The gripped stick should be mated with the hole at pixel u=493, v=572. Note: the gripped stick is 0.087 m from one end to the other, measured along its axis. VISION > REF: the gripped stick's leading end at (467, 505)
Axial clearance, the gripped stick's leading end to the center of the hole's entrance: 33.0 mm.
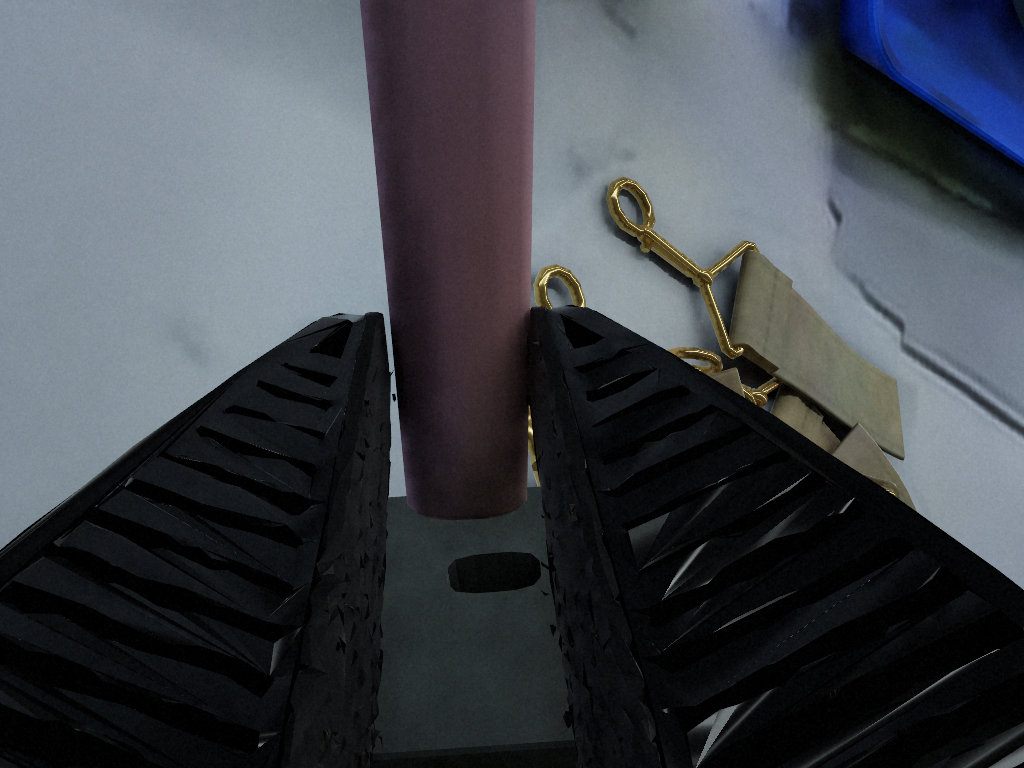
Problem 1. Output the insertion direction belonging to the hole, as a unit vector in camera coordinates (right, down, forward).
[0.06, 0.74, 0.67]
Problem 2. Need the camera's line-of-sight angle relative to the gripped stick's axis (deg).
43°
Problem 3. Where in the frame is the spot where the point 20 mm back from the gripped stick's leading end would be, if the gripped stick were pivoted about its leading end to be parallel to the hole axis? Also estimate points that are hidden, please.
(447, 354)
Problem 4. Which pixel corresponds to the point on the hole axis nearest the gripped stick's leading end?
(473, 392)
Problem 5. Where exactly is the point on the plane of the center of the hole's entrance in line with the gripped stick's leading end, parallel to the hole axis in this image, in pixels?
(490, 682)
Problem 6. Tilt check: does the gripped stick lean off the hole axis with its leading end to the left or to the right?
Left
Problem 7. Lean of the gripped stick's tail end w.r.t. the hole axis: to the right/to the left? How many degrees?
Right, 4°
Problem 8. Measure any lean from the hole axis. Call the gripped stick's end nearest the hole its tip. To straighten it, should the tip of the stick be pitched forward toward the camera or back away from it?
The tip should be pitched back away from the camera.
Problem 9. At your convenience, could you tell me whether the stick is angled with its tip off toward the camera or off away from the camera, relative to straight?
Toward
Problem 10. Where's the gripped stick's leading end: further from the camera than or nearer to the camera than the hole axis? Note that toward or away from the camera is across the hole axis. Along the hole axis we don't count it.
Nearer
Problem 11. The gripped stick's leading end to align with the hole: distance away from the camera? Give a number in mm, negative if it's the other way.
17
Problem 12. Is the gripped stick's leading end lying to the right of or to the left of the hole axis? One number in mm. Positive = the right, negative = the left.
-2
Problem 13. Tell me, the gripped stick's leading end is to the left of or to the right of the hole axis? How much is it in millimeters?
Left, 2 mm
